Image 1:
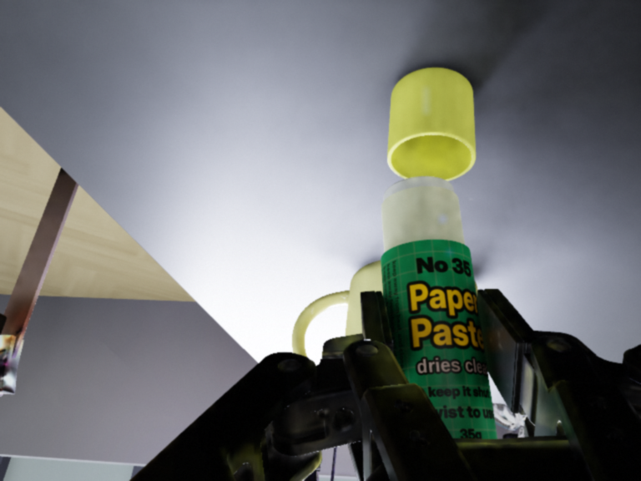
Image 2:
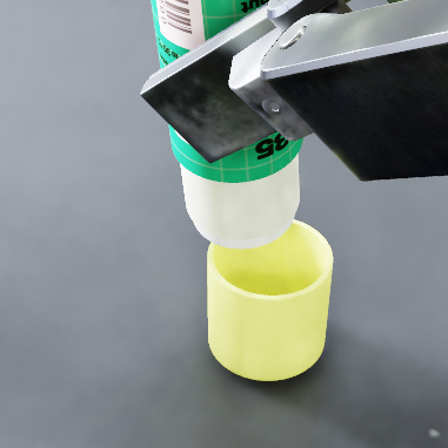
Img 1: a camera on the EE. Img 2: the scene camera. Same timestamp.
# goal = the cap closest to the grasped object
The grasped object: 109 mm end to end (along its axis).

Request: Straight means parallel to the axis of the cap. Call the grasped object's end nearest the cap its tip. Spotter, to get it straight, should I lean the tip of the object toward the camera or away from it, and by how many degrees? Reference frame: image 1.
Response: Away from the camera, 4°

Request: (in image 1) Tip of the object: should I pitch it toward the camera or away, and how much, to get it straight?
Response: Away, 4°

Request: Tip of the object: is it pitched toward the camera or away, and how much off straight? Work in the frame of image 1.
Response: Toward, 4°

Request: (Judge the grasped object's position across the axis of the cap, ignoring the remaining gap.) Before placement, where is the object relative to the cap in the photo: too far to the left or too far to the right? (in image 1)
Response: It's too far to the left.

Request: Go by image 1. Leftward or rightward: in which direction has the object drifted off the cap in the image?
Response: Leftward

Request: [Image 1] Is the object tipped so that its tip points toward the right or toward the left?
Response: Its tip points toward the left.

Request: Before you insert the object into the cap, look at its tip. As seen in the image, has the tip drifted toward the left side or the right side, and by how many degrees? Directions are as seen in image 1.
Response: The left side, 6 degrees

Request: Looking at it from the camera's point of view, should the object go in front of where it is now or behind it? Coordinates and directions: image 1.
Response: front

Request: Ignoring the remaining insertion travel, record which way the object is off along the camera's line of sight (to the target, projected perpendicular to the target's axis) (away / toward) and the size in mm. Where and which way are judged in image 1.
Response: Away, 7.3 mm

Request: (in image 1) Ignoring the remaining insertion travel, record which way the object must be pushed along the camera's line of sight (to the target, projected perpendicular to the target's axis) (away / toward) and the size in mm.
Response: Toward, 7.3 mm
